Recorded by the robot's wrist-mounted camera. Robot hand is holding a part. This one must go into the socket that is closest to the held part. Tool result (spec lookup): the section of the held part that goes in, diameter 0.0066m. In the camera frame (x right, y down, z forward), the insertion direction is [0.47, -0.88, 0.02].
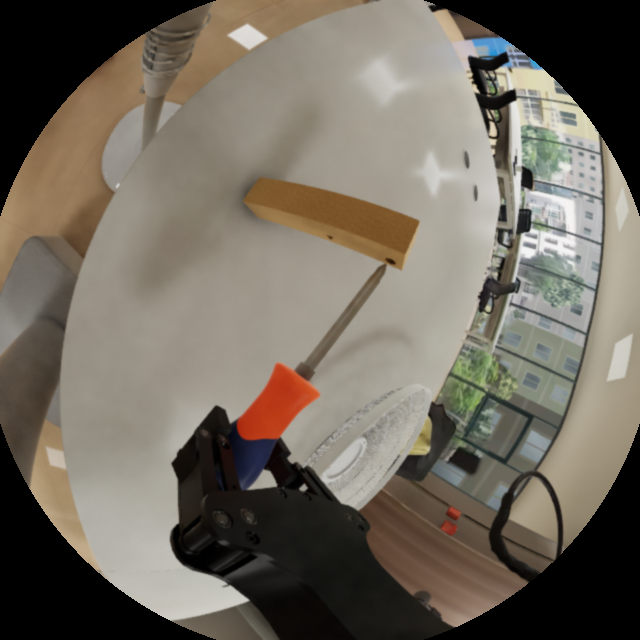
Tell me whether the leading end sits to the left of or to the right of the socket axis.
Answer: left

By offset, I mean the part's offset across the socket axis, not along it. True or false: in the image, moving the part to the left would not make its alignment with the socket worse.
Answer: False

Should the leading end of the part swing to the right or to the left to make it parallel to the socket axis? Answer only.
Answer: left

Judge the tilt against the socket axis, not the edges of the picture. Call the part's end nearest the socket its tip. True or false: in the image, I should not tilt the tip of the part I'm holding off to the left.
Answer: False

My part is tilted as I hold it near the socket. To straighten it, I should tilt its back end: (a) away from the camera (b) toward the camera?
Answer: a

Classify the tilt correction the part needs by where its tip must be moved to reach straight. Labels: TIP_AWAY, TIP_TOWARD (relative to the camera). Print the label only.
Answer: TIP_TOWARD

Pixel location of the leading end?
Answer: [385, 264]

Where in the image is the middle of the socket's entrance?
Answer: [390, 261]

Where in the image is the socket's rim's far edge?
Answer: [389, 263]

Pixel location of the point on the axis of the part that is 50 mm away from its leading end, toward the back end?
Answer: [337, 329]

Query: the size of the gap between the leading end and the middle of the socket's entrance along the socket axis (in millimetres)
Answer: 4 mm

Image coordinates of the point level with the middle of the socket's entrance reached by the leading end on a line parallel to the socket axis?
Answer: [388, 259]

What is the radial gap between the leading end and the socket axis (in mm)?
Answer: 3 mm
